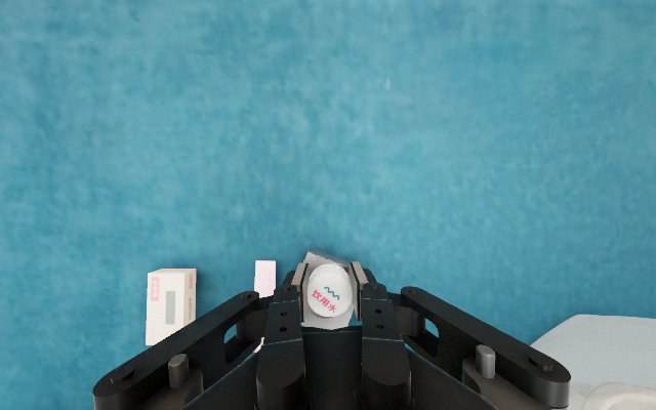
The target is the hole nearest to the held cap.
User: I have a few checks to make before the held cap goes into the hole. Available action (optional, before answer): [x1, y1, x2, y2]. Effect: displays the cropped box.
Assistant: [260, 210, 390, 340]
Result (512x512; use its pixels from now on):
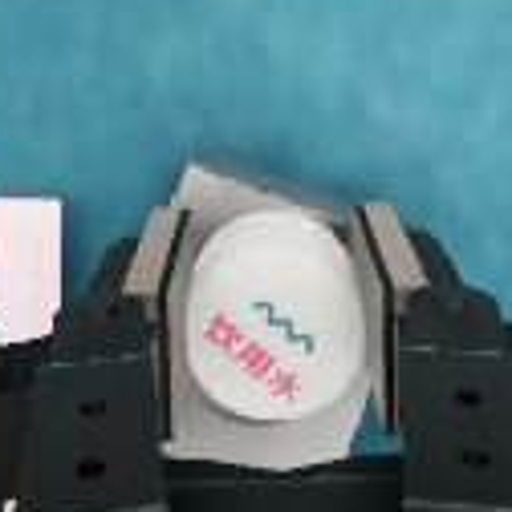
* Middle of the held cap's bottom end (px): (273, 292)
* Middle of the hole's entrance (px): (253, 339)
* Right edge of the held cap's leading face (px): (356, 298)
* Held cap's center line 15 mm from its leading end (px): (274, 332)
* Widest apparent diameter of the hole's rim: 174 px
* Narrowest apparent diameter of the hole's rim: 170 px
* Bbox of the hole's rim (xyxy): [168, 253, 339, 426]
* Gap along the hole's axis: 4.3 mm
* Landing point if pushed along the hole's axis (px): (274, 284)
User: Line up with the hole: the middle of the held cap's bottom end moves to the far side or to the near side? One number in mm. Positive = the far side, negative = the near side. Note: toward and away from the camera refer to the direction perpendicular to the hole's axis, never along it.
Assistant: 10.5
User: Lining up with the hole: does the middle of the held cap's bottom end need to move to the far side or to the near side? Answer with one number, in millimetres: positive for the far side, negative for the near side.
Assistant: 10.5
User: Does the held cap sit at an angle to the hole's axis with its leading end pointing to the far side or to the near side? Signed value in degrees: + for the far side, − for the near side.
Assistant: -7.4
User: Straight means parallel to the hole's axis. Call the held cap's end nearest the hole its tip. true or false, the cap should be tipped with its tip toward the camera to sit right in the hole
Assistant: false
